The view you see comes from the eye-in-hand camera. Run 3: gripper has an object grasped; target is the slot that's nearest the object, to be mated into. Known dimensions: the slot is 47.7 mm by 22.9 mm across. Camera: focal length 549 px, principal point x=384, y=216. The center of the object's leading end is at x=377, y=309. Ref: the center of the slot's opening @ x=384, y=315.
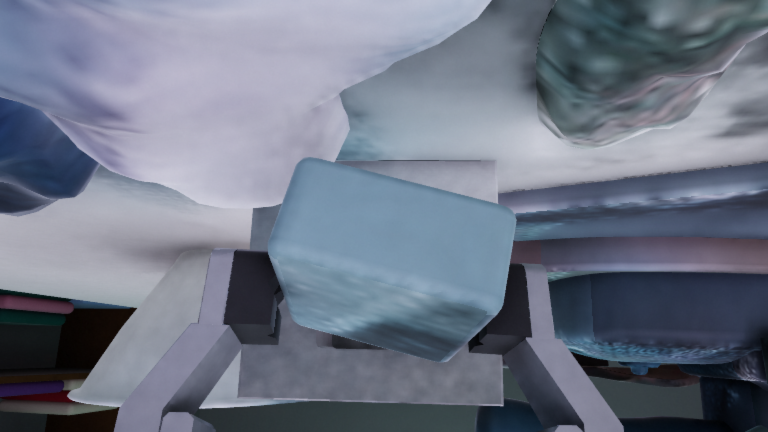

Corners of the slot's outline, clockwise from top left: x=318, y=281, x=453, y=283, x=454, y=351, x=315, y=348
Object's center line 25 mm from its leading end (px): x=382, y=284
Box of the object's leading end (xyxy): [294, 258, 457, 364]
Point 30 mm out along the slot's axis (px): x=379, y=309
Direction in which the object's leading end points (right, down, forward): [-0.06, 0.41, 0.91]
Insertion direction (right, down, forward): [0.06, 0.24, 0.97]

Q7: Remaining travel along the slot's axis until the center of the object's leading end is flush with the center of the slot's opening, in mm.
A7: Hard to tell from nearly end-on: probably 15 to 36 mm. A look from the side would settle it.
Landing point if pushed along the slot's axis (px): x=383, y=316

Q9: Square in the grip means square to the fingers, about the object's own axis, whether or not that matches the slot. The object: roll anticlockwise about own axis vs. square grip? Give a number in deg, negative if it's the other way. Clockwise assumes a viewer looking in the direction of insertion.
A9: -13

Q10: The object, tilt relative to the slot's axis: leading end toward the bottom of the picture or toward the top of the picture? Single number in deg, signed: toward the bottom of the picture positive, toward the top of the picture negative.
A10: 10

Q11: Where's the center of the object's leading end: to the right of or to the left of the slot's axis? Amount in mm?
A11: Left, 0.4 mm

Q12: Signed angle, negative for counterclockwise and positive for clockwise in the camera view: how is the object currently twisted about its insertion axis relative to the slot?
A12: 13°

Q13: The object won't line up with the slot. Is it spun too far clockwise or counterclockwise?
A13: It's spun 13° too far clockwise.
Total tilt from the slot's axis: 12 deg
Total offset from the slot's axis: 0.5 mm
